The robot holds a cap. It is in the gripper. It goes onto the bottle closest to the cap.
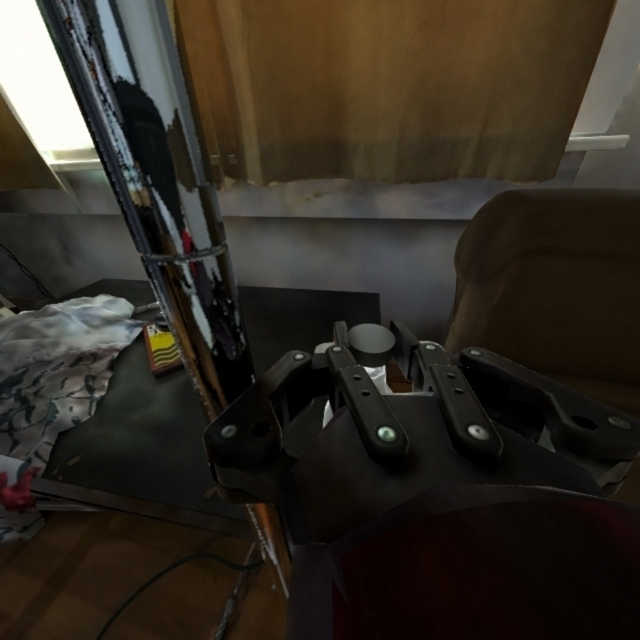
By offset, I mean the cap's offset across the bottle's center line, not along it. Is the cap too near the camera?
No
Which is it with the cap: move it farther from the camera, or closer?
Move it closer to the camera, 4.1 mm.
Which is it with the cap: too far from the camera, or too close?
Too far from the camera, 4.1 mm.
